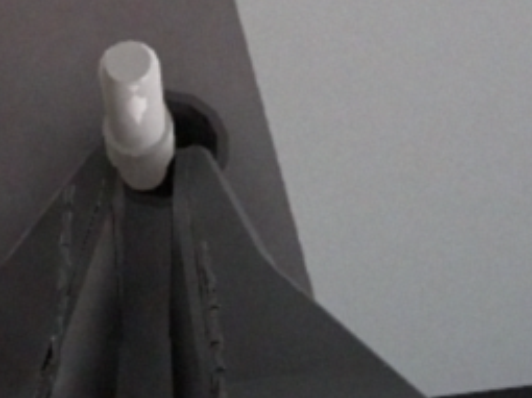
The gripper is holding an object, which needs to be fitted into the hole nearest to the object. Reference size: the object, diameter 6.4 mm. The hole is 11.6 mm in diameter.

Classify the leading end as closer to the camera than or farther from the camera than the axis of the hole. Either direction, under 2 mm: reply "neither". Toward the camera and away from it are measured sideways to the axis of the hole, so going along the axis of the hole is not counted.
Closer

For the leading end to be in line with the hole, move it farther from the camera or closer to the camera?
Farther

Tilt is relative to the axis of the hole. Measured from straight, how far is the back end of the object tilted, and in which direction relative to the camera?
2°, toward the camera

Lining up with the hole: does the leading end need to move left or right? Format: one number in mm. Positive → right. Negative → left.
2.5

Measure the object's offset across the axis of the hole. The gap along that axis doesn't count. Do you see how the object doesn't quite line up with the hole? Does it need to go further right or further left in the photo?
It needs to go further right.

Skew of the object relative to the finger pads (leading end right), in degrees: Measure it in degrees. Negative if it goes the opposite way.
2
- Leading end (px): (143, 169)
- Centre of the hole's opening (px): (164, 147)
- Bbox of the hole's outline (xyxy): [111, 99, 217, 197]
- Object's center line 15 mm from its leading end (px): (133, 99)
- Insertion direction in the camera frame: [0.10, 0.54, 0.84]
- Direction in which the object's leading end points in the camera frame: [0.07, 0.52, 0.85]
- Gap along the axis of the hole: 13.0 mm
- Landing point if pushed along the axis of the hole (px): (155, 223)
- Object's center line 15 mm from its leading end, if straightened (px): (128, 96)
